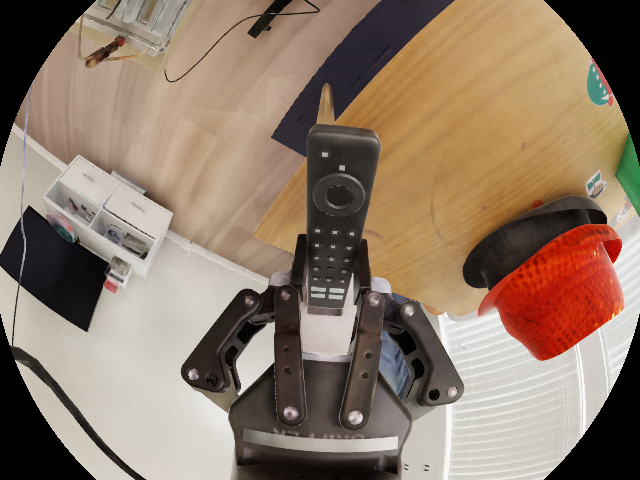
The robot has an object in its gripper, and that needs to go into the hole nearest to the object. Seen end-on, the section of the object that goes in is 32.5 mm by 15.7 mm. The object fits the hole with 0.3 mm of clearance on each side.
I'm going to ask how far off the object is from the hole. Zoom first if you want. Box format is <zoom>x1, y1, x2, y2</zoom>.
<zoom>260, 220, 390, 350</zoom>
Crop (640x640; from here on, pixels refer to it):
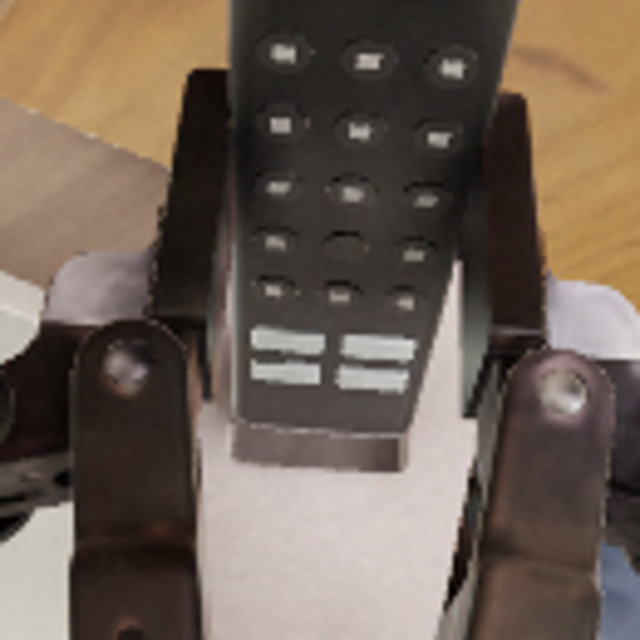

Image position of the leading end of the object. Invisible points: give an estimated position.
(324, 401)

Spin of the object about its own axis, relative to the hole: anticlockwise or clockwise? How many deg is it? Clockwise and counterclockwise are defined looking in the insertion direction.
Clockwise, 1°

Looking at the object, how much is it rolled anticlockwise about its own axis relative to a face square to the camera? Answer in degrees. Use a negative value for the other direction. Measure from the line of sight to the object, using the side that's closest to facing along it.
3

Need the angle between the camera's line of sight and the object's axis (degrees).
29°

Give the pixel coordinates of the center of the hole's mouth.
(320, 427)

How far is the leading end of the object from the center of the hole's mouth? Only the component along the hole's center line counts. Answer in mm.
Can't tell exactly from this far: probably 0 to 10 mm. A closer look would help.

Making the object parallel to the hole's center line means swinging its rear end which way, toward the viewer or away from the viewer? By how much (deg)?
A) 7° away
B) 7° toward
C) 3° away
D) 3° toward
B

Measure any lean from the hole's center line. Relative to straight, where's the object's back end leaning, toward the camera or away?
It's leaning away from the camera.

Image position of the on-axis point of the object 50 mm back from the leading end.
(345, 239)

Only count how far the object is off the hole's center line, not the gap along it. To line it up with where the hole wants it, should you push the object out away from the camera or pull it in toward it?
Pull in

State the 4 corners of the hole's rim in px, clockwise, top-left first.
(233, 380), (411, 391), (409, 474), (226, 463)

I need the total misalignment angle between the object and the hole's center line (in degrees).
7°
